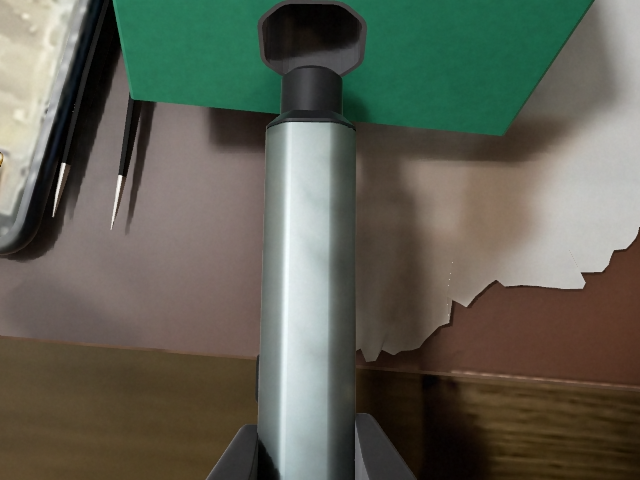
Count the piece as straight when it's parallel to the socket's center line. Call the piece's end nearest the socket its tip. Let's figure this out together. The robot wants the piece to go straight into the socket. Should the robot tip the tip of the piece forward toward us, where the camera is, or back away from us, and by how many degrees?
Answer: Back away from us, 17 degrees.
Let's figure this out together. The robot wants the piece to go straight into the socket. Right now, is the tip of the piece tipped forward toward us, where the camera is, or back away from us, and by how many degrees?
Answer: Forward toward us, 17 degrees.
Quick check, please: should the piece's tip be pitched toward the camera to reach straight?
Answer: No
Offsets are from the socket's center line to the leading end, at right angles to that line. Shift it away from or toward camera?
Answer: Toward
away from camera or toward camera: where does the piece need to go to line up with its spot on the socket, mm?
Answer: toward camera, 5 mm
